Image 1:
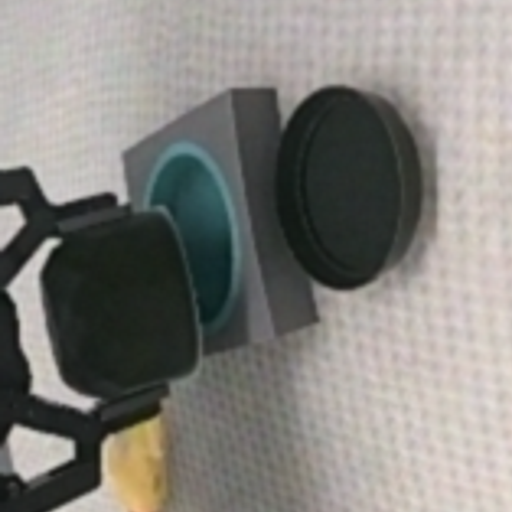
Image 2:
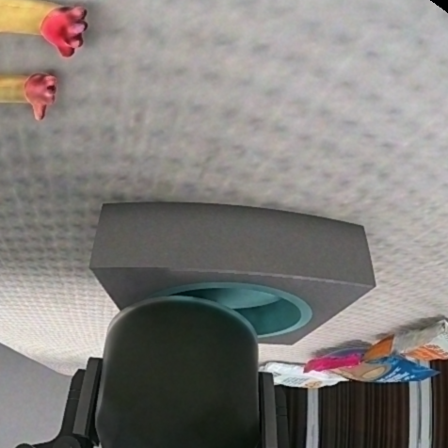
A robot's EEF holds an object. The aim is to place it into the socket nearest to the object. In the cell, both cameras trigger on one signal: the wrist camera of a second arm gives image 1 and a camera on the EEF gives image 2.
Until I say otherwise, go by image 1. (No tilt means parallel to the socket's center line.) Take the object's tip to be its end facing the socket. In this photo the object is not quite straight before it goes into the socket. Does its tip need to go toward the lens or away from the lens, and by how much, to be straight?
Away from the lens, 19°
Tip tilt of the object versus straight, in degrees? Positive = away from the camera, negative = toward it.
-19°
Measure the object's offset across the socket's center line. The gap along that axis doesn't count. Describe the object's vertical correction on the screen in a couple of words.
Move it up
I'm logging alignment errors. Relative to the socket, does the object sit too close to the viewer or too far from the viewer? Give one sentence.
It sits too close to the viewer.
